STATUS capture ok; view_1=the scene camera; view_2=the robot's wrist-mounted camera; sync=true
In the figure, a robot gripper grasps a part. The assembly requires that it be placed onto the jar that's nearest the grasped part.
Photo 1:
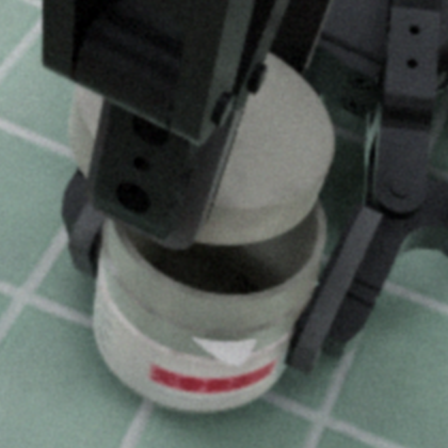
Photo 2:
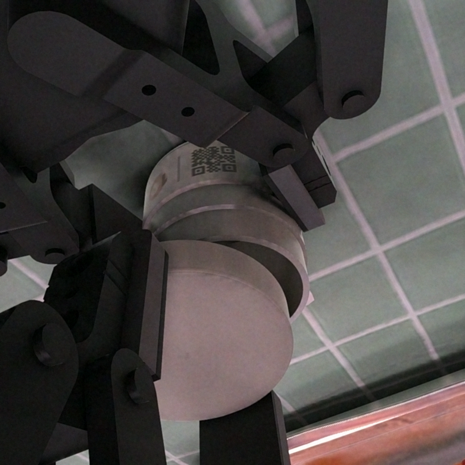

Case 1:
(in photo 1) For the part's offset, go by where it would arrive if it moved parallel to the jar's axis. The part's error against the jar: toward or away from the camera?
Away
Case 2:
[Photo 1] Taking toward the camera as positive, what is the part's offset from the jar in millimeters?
-8 mm
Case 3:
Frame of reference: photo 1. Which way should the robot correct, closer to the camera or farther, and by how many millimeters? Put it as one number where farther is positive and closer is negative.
-8 mm
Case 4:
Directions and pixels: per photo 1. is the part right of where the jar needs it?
no
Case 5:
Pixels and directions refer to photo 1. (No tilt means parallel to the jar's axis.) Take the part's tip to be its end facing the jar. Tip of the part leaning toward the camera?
Yes
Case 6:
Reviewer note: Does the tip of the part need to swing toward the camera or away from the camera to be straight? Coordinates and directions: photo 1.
The tip needs to swing 5° away from the camera.
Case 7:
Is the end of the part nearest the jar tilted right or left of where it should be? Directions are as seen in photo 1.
left
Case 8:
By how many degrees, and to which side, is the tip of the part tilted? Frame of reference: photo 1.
4° to the left
